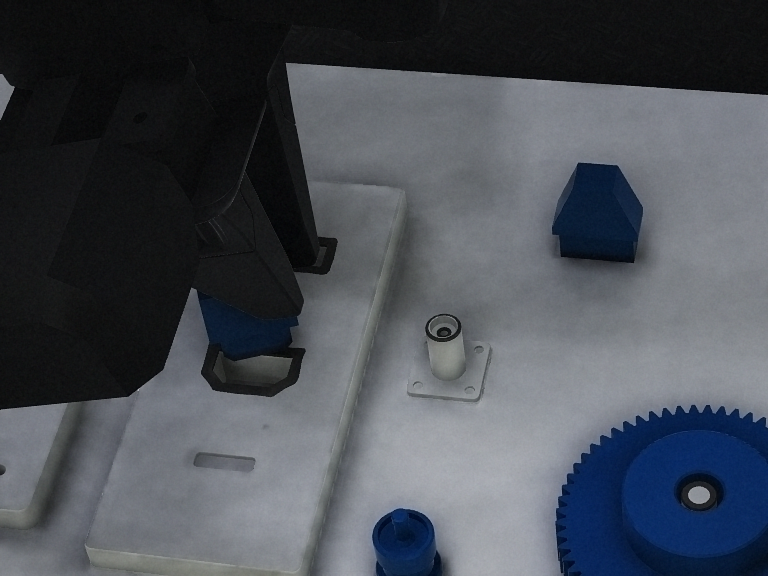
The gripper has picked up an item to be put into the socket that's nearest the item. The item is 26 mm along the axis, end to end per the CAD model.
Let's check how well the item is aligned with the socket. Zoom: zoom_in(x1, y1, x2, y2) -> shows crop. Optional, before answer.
zoom_in(210, 290, 350, 430)
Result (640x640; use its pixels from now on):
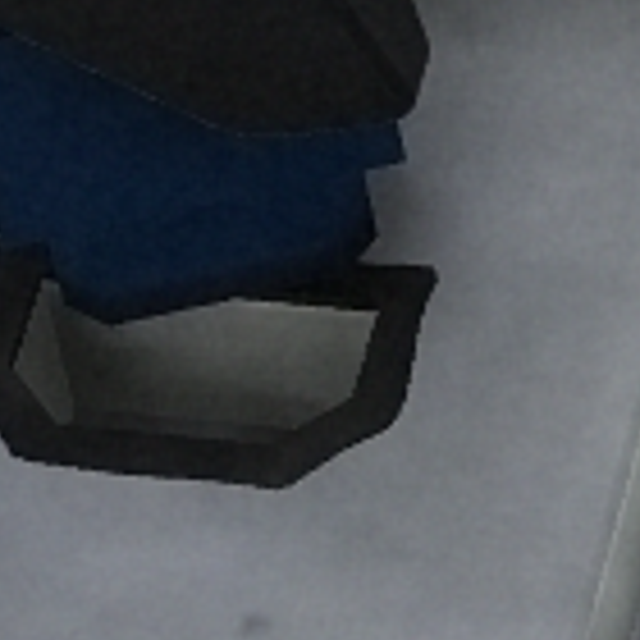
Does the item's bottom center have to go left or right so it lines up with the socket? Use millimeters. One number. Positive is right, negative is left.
-3
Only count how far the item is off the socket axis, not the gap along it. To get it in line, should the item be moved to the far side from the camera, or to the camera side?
To the camera side, 6 mm.
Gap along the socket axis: 1 mm
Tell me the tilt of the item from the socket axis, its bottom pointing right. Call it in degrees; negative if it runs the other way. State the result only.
0.0
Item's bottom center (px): x=215, y=243
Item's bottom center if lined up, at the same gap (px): x=183, y=348
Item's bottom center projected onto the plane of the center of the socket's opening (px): x=217, y=253
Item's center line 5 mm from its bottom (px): x=201, y=182
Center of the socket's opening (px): x=186, y=358
